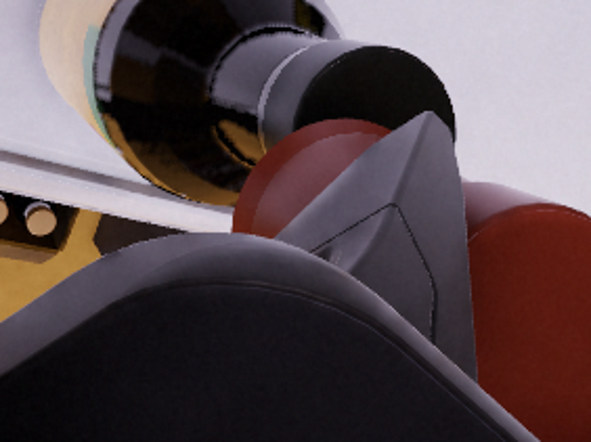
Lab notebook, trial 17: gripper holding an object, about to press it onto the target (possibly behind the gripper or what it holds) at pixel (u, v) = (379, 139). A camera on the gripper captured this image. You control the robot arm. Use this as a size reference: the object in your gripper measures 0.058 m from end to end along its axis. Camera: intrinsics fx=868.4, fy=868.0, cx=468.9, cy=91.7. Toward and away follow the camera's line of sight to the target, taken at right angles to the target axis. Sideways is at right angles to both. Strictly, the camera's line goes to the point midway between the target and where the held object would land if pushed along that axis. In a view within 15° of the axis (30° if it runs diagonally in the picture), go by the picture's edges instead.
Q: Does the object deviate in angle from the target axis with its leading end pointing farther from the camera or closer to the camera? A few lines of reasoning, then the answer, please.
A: If it were straight, the object would be seen about 29° from end-on
It's seen about 26° from end-on
Its tail end leans 29 - 26 = 3° closer to the camera, so its leading end points farther from the camera
So: farther
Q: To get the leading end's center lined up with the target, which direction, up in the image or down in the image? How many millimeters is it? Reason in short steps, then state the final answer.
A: Leading end at (343, 233), target at (379, 139)
Gap along the axis ≈ 8.2 mm
Pushed straight on, it lands at (324, 219)
Its miss has a component of 96.5 px down in the image
Scale that way ≈ 5.73 px/mm
Offset = 96.5 / 5.73 = 16.8 mm
So: 16.8 mm up
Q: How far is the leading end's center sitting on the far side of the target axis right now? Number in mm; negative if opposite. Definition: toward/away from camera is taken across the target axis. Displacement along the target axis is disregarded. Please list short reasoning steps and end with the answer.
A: Leading end at (343, 233), target at (379, 139)
Gap along the axis ≈ 8.2 mm
Pushed straight on, it lands at (324, 219)
Its miss has a component of 8.3 px closer to the camera
Scale that way ≈ 5.01 px/mm
Offset = 8.3 / 5.01 = 1.7 mm
So: -1.7
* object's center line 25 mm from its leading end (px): (409, 274)
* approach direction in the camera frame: [-0.53, -0.14, 0.84]
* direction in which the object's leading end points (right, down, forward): [-0.50, -0.10, 0.86]
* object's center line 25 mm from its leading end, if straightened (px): (414, 281)
